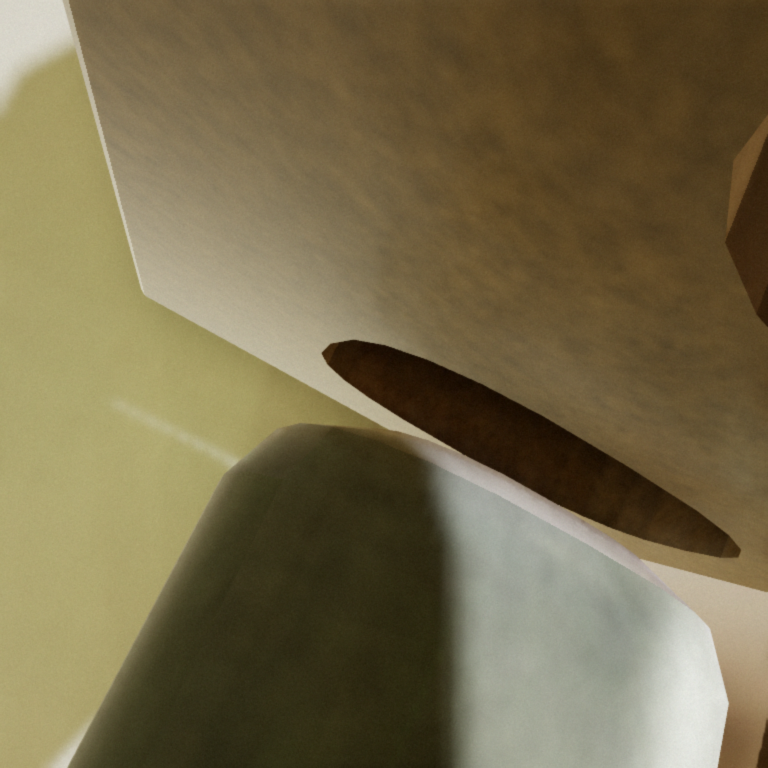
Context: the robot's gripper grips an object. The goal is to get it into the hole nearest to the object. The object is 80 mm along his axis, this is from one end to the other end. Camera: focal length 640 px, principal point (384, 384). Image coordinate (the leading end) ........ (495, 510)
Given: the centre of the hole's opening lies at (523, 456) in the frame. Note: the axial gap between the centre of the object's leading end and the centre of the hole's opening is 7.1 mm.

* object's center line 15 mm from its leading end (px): (436, 680)
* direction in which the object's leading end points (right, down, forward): [0.38, -0.85, 0.37]
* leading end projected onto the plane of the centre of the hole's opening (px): (526, 439)

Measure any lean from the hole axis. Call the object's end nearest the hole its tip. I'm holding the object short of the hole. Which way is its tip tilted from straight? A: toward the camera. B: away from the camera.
B

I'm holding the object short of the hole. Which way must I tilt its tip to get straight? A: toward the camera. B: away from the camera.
A

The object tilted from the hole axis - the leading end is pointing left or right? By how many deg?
4° left

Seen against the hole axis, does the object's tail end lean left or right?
right

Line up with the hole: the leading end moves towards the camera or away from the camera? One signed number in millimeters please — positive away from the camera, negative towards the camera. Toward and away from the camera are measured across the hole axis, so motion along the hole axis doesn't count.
7.8
